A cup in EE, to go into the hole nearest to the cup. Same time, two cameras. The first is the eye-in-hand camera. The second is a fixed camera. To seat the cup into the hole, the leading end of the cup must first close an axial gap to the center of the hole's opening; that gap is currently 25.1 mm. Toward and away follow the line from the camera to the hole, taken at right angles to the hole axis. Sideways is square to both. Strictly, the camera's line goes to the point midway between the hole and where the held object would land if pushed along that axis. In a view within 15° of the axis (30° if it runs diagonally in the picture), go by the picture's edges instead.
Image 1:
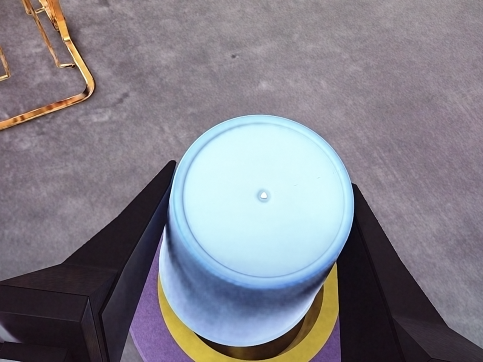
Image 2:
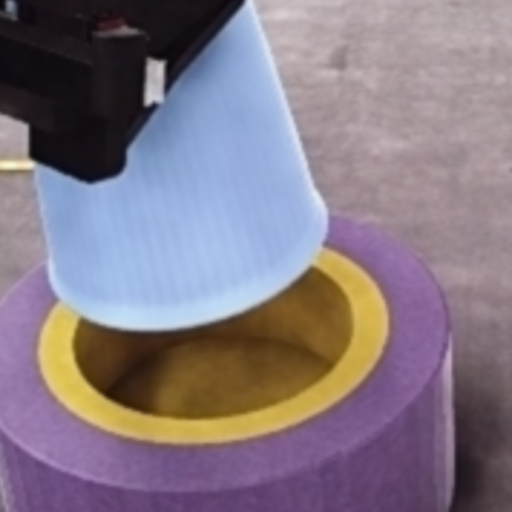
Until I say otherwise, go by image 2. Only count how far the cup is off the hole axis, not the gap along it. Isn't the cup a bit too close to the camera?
No

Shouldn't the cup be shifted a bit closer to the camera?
Yes

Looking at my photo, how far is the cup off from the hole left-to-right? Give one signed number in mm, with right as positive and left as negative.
-4 mm

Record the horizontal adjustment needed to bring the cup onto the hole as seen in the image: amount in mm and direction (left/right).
4 mm right

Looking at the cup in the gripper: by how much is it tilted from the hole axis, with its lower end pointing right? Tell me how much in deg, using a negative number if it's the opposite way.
5.8

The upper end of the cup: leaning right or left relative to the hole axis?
left
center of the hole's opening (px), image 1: [251, 281]
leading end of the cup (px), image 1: [240, 261]
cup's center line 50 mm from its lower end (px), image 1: [248, 238]
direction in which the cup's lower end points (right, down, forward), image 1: [-0.07, 0.35, 0.93]
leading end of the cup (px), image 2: [188, 242]
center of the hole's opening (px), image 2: [213, 327]
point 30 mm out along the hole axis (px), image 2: [203, 244]
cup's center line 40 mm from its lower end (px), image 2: [159, 128]
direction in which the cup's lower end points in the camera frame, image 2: [0.16, 0.82, 0.55]
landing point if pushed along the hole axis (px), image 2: [197, 311]
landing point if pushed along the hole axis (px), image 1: [234, 272]
